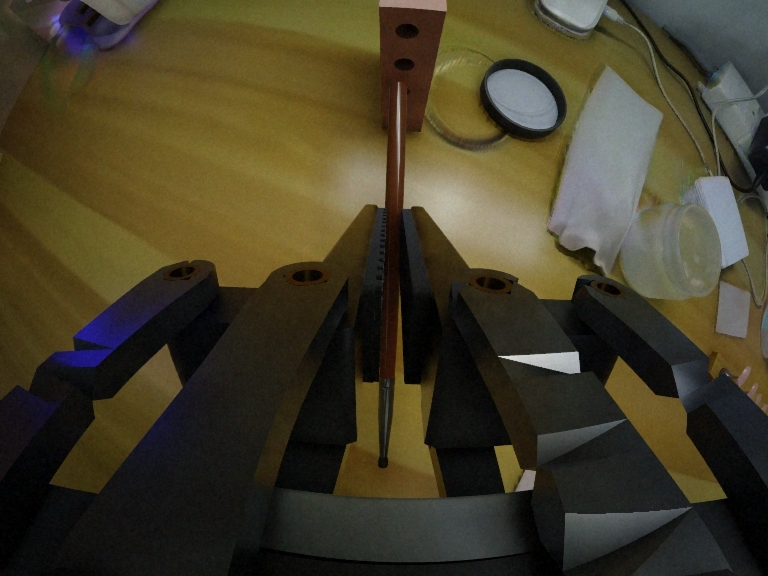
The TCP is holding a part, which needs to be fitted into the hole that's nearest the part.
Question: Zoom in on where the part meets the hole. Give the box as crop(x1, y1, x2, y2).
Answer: crop(340, 20, 460, 140)
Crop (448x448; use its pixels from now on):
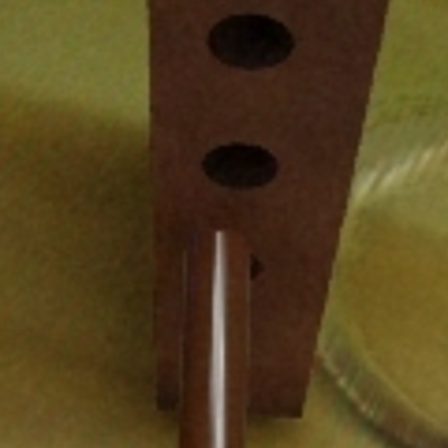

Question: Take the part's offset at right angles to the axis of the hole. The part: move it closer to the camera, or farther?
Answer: Closer

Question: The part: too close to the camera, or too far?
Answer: Too far

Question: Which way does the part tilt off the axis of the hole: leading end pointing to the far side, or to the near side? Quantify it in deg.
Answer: 8 degrees to the near side

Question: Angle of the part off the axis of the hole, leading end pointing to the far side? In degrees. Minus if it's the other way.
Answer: -8
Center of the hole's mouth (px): [240, 166]
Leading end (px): [218, 239]
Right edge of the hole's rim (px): [278, 169]
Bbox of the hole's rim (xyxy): [202, 143, 278, 189]
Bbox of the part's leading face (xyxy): [185, 224, 251, 254]
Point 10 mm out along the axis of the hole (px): [237, 241]
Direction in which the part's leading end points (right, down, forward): [0.04, -0.99, -0.11]
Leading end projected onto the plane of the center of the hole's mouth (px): [221, 181]
